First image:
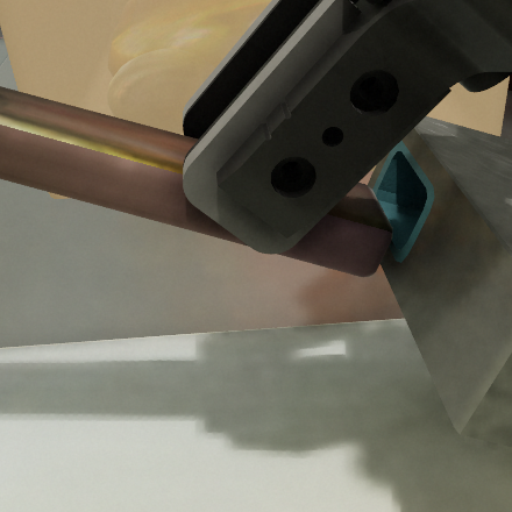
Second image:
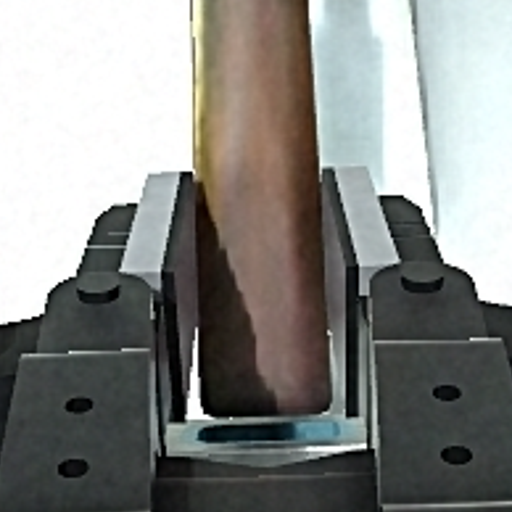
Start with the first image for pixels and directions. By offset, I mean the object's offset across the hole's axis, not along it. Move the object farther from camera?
No

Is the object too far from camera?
Yes

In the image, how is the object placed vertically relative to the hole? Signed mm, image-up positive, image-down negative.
-7 mm
